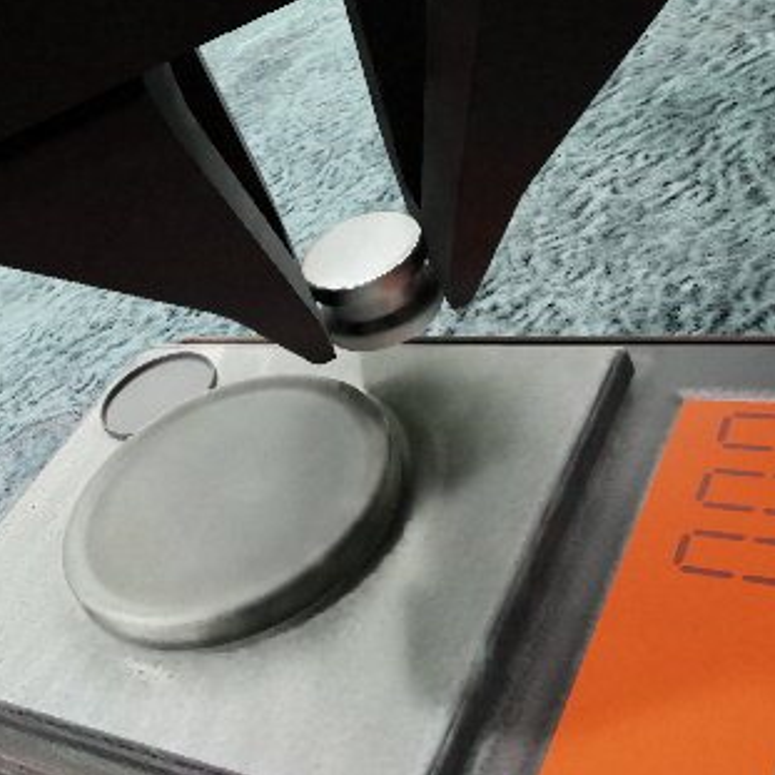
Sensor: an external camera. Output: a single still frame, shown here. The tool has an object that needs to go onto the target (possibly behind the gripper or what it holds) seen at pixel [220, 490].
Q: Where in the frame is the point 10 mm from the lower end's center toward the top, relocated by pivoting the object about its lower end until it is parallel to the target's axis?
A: (360, 251)
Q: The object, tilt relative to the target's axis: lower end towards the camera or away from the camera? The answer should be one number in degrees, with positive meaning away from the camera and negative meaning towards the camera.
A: 3
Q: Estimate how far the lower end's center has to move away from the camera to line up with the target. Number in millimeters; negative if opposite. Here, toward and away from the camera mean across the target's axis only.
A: -16.3
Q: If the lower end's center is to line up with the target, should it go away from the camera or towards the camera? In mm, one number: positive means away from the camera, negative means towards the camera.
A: -16.3
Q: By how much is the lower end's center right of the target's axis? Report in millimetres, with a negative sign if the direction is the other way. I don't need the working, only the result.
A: 29.4
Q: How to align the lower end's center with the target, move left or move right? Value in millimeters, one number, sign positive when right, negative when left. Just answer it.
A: -29.4
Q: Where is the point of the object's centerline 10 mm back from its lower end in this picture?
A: (361, 253)
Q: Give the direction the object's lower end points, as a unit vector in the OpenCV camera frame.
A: [0.39, 0.69, 0.62]
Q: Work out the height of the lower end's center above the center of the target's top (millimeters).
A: 3.6 mm
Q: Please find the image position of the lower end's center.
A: (383, 312)
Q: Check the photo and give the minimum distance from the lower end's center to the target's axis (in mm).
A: 33.6 mm
